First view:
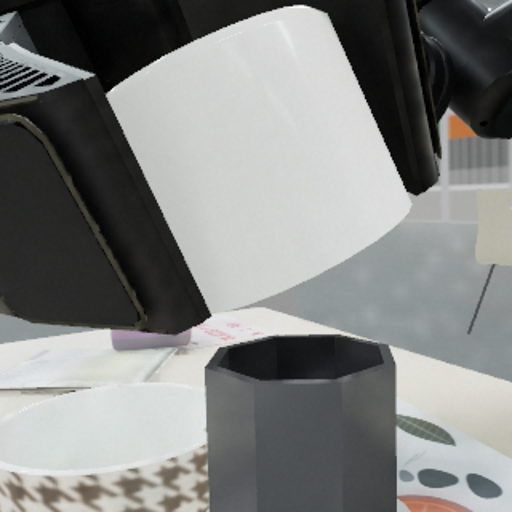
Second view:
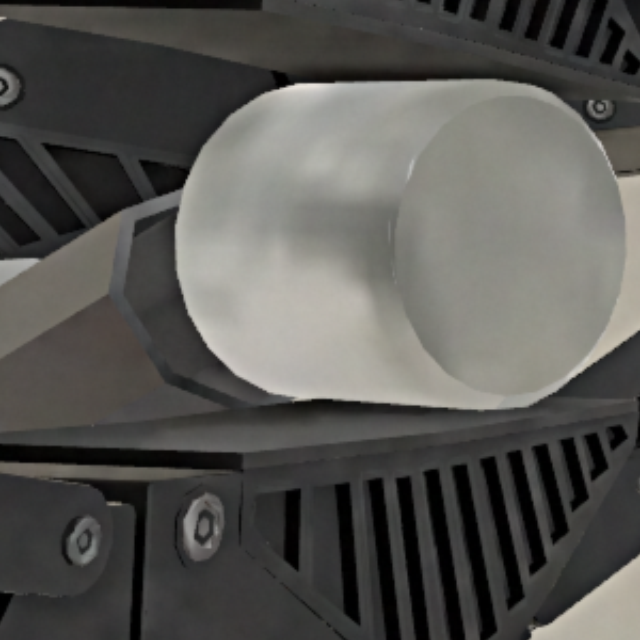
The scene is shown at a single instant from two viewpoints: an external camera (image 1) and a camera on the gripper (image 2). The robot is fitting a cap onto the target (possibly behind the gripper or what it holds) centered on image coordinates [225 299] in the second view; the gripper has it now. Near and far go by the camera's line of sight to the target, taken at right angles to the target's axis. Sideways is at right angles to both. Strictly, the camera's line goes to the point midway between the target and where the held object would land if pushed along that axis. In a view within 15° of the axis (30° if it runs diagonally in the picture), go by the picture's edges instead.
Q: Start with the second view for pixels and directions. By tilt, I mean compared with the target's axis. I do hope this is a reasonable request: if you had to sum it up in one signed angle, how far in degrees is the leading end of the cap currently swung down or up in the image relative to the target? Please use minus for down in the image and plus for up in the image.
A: +21°

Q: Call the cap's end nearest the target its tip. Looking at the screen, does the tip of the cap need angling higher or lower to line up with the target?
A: Lower

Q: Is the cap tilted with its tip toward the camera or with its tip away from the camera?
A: It's tilted 15° with its tip away from the camera.

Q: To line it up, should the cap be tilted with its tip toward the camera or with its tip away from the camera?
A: Tilt it 15° with its tip toward the camera.
